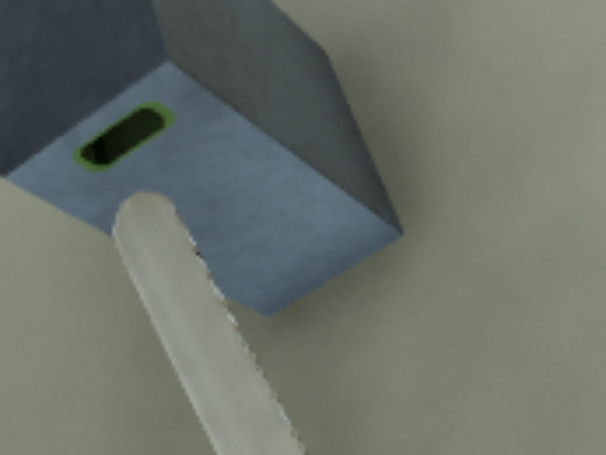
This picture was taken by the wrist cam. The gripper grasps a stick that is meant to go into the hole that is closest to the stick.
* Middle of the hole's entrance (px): (123, 137)
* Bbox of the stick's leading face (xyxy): [109, 183, 157, 217]
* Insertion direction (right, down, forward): [-0.31, -0.71, 0.63]
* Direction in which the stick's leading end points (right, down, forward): [-0.46, -0.67, 0.59]
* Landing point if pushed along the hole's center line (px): (113, 120)
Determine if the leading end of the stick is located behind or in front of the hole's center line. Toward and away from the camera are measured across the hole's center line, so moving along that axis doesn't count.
In front
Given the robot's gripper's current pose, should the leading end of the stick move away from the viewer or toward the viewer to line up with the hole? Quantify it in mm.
Away, 3 mm
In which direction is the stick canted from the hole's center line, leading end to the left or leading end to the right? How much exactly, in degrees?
Left, 9°
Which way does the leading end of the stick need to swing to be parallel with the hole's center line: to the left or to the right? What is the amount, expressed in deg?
Right, 9°
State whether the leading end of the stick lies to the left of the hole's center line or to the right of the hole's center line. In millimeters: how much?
Left, 1 mm
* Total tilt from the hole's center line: 9°
